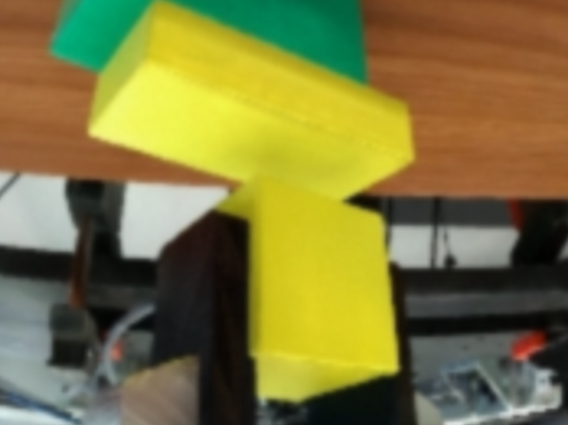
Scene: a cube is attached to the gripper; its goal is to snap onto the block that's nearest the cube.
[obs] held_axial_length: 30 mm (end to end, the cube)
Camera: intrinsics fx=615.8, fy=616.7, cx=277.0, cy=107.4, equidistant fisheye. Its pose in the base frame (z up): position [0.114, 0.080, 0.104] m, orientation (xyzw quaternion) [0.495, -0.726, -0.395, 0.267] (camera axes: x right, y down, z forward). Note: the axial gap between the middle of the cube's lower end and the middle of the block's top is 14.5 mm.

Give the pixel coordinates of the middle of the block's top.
(255, 150)
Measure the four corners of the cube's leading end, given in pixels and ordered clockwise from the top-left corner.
(174, 234), (255, 170), (385, 214), (293, 266)
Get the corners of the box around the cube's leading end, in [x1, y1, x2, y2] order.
[174, 170, 385, 266]
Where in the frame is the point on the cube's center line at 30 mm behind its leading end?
(282, 381)
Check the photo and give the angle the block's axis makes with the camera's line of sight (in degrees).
61 deg
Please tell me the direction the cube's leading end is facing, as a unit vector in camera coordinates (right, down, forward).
[-0.03, -0.79, 0.61]
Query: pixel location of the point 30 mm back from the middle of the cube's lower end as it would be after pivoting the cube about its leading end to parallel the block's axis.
(276, 384)
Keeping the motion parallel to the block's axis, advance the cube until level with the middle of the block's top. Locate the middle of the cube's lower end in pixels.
(277, 158)
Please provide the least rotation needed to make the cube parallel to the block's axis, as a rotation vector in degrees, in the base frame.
[-3, -4, 0]
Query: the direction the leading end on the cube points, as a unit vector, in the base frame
[-0.06, 0.06, -1.00]
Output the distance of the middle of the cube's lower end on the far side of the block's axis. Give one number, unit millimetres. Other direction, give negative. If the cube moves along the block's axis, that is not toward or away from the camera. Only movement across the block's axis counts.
+3.1
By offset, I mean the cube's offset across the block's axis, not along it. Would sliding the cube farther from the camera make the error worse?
Yes
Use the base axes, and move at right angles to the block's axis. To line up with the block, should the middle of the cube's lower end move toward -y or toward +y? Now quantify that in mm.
+y, 3.0 mm
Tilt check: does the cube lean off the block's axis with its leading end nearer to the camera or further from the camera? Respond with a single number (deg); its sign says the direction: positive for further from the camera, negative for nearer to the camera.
+5
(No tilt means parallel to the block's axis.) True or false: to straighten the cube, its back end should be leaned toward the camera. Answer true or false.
false
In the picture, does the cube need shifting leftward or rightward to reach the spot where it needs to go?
It needs shifting leftward.
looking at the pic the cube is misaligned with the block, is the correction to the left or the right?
to the left
